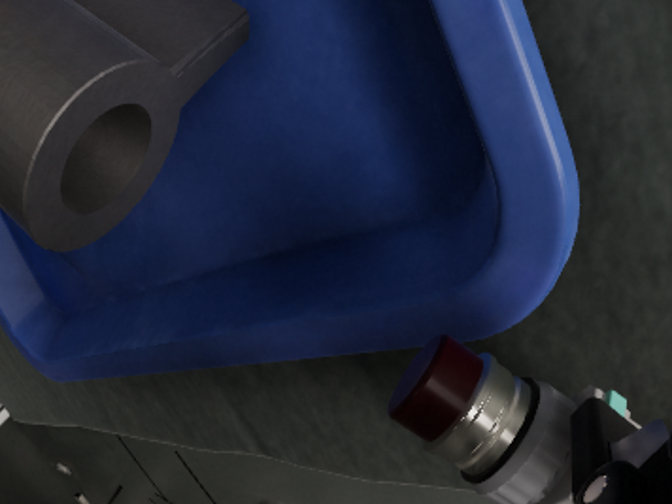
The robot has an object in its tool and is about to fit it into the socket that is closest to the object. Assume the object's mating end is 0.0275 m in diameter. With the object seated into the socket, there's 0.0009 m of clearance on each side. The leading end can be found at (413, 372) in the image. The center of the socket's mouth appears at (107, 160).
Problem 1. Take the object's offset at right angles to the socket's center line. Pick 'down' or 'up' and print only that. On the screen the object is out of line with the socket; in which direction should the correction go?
down

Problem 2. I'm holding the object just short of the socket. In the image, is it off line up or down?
up

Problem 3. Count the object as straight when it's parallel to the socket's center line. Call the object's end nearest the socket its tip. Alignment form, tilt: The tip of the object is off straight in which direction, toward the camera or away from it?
The tip is off straight by 11° toward the camera.

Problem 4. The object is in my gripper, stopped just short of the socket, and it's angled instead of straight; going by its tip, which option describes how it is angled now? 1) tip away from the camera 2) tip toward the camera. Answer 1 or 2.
2

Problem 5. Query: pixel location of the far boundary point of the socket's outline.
(132, 179)

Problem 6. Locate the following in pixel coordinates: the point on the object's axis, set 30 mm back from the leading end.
(527, 447)

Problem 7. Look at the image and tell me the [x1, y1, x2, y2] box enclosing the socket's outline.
[60, 103, 151, 214]

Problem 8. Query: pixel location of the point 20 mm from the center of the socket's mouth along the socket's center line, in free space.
(162, 204)

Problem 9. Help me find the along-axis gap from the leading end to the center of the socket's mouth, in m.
0.0877 m

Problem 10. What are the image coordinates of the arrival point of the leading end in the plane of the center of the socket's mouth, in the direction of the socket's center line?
(112, 150)
